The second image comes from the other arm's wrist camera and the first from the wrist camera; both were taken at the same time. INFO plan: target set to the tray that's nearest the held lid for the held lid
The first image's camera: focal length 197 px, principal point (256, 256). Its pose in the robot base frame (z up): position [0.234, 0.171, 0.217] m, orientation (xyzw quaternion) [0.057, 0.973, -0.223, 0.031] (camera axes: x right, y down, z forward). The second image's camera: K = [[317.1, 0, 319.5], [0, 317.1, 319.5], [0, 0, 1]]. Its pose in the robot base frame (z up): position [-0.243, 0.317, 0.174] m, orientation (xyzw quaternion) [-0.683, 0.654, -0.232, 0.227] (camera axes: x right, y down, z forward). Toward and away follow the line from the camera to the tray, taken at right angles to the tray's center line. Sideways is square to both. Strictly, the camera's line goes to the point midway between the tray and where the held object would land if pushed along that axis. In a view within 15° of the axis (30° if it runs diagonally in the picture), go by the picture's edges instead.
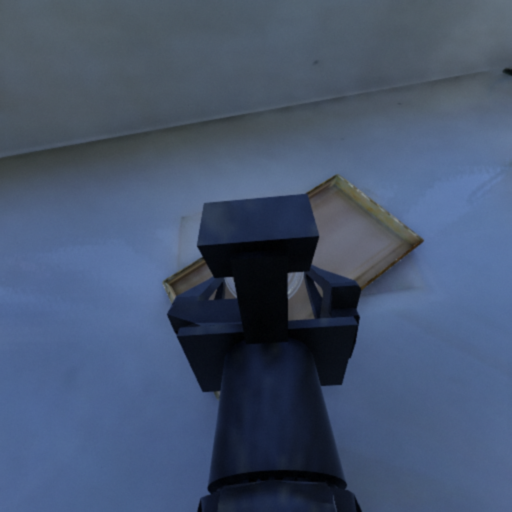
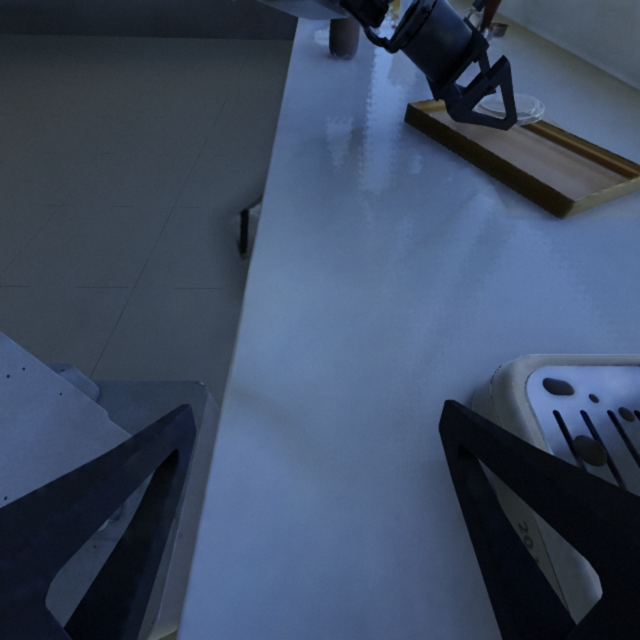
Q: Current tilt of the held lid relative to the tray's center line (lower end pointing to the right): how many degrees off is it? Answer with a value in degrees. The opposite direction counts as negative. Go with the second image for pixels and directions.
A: 6
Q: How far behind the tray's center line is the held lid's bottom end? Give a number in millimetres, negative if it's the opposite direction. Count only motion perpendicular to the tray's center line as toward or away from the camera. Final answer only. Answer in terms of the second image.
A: 27.5
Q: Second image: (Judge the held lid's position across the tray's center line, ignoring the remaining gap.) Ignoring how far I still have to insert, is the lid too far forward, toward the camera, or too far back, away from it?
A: It's too far back.
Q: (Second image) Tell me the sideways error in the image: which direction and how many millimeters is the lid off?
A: Left, 21.7 mm
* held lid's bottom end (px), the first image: (263, 266)
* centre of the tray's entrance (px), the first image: (292, 261)
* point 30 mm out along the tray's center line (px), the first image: (294, 249)
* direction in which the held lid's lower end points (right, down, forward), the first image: [0.08, 0.33, 0.94]
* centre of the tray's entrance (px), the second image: (514, 134)
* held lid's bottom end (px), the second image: (505, 111)
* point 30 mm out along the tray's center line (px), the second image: (527, 107)
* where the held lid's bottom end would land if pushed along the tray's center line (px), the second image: (501, 123)
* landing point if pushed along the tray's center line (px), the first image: (263, 270)
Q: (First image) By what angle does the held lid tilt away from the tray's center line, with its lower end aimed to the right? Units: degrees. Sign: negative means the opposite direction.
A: -1
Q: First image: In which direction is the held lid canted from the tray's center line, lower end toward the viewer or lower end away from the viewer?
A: away
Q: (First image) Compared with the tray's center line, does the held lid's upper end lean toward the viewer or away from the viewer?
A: toward
